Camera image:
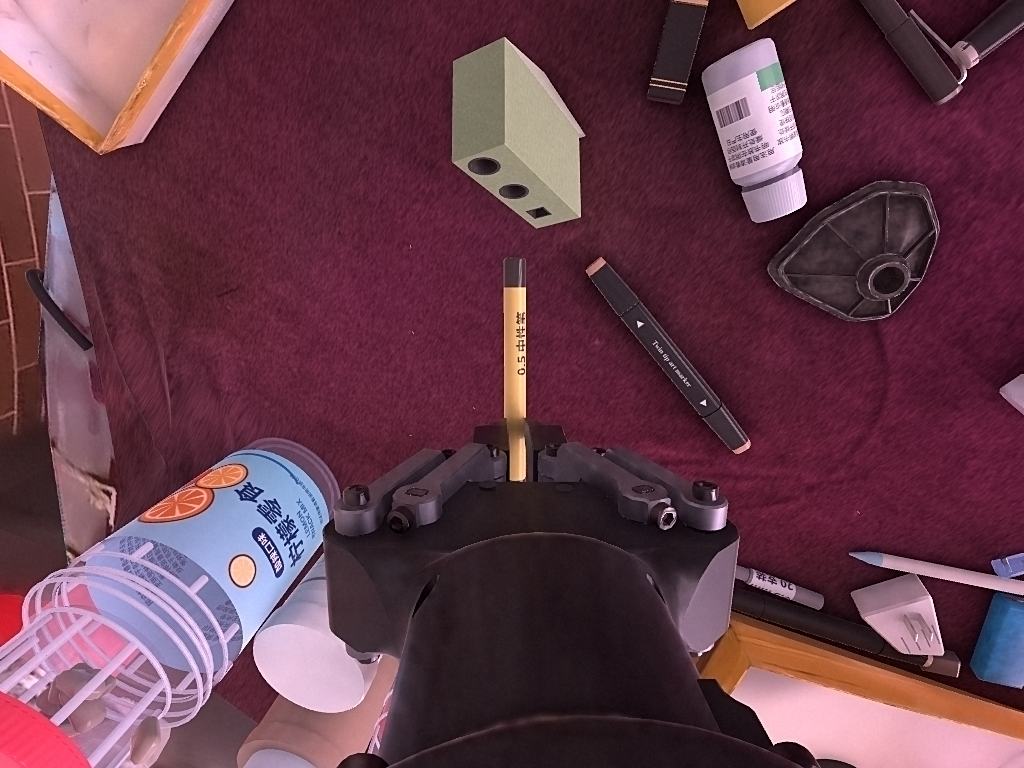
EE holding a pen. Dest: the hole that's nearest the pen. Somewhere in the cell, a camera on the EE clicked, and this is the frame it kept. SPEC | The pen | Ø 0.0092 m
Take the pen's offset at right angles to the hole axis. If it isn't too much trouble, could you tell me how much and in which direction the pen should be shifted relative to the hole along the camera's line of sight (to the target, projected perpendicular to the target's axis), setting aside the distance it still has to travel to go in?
6 mm away from the camera

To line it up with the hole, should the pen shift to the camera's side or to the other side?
the other side

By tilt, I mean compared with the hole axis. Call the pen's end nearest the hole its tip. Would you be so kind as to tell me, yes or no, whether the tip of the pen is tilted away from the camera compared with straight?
No

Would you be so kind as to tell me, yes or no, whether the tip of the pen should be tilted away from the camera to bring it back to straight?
Yes

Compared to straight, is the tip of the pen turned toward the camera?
Yes
